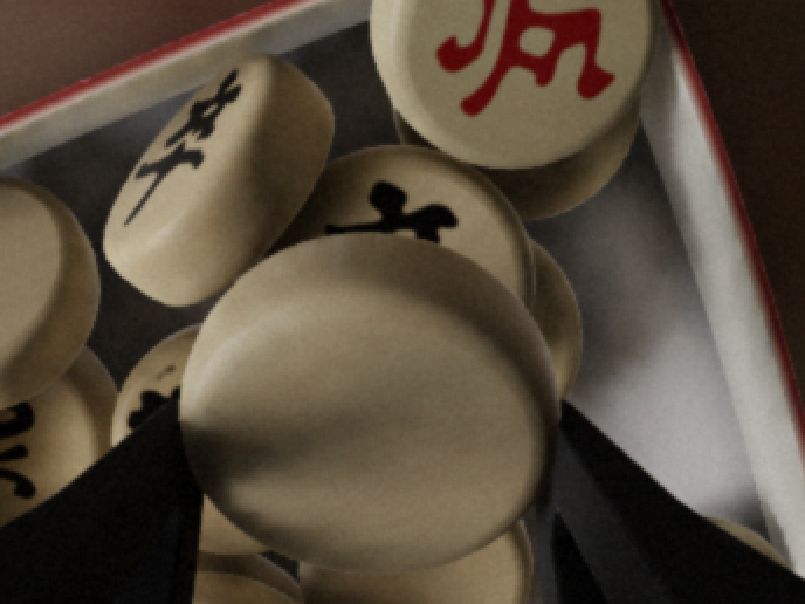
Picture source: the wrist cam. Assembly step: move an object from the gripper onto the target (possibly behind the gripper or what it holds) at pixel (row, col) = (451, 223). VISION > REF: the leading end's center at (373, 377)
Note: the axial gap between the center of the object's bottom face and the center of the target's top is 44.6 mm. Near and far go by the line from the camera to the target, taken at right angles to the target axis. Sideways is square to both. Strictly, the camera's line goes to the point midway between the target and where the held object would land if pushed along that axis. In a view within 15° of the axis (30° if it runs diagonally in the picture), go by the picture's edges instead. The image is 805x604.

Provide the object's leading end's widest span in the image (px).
337 px
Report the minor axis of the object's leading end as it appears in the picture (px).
270 px
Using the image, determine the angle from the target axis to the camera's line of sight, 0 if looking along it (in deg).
21 degrees
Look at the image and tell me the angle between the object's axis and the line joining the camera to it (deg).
37 degrees
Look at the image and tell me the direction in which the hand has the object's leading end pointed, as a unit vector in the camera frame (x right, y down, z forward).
[0.09, -0.44, 0.90]
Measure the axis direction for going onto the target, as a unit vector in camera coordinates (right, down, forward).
[0.06, -0.04, 1.00]
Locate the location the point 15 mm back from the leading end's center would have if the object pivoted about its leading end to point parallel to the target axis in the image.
(370, 408)
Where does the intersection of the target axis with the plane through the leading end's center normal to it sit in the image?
(166, 547)
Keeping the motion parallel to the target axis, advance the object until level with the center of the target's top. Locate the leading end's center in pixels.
(379, 319)
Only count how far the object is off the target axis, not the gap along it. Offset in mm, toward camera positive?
34.5 mm
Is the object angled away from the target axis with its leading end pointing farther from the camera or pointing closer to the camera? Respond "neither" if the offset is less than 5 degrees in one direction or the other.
Closer
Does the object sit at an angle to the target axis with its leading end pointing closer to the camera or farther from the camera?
Closer
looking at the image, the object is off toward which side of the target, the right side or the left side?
the right side
